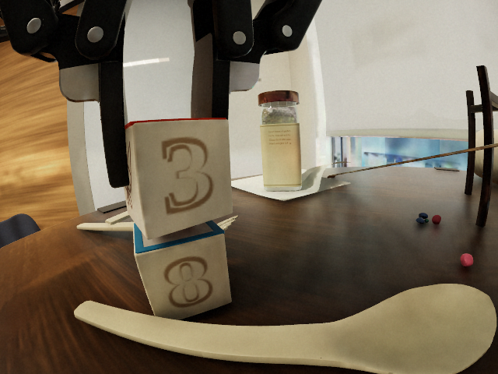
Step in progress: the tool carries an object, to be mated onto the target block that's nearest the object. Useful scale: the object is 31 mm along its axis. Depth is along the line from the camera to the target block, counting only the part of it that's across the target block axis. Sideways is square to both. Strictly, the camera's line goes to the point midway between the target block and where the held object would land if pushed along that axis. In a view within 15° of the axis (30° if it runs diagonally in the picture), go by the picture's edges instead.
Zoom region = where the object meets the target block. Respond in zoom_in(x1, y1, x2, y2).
zoom_in(90, 90, 280, 280)
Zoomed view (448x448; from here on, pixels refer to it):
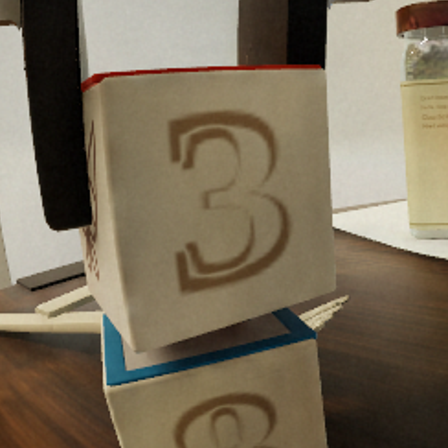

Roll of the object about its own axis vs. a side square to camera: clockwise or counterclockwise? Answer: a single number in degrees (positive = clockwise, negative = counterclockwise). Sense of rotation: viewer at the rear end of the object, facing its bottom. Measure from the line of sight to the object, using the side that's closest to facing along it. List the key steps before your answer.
Across its bottom, its midline runs from [107, 319] to [283, 270]
Square to the camera, that would run from [105, 308] to [294, 277]
So it's rolled about 19° counterclockwise
Final answer: -19

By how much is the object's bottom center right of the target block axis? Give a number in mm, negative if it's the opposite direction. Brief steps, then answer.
Bottom at [200, 293], target block at [194, 322]
Gap along the axis ≈ 4.5 mm
Pushed straight on, it lands at [205, 322]
Its miss has a component of 10.6 px right
Scale that way ≈ 6.64 px/mm
Offset = 10.6 / 6.64 = 1.6 mm
Final answer: 1.6

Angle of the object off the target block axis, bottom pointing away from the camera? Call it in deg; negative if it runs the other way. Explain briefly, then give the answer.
If it were straight, the object would be seen about 73° from end-on
It's seen about 72° from end-on
Its rear end leans 73 - 72 = 1° closer to the camera, so its bottom points farther from the camera
Final answer: 1

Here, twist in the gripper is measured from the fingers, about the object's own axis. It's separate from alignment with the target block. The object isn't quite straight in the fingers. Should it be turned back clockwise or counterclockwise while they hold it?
It should be turned back clockwise, 10 degrees.

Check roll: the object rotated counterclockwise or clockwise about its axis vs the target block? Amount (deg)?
counterclockwise, 11 degrees

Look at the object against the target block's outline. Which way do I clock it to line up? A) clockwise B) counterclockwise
A
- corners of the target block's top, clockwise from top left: [97, 313], [258, 280], [322, 331], [102, 384]
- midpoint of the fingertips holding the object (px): [179, 189]
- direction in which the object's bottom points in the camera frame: [0.06, 0.97, 0.23]
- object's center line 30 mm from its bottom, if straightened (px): [174, 82]
